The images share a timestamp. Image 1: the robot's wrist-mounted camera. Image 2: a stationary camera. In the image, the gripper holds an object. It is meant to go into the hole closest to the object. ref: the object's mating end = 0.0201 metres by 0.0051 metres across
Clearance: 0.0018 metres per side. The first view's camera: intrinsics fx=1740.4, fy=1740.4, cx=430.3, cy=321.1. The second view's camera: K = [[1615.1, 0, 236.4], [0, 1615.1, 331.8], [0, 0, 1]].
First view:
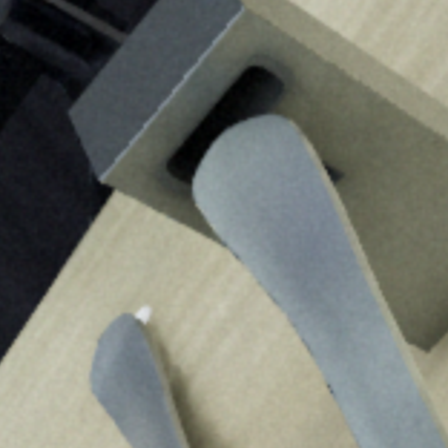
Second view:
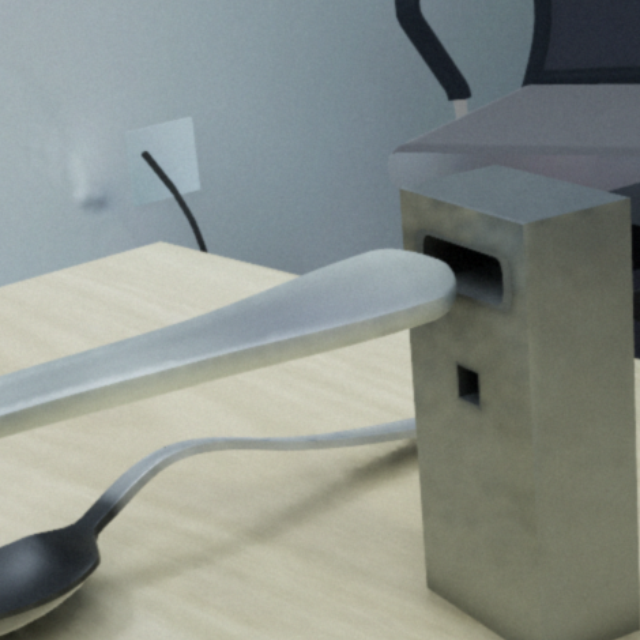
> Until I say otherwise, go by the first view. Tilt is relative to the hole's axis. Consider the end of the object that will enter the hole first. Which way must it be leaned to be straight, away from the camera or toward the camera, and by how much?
Away from the camera, 3°
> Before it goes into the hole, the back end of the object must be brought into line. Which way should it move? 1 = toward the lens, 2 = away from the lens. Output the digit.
1
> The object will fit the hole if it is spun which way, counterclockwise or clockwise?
counterclockwise
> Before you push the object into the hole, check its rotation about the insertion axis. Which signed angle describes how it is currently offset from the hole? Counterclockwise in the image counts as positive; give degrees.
-14°
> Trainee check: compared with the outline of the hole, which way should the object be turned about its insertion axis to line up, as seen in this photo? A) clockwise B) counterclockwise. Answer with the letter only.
B
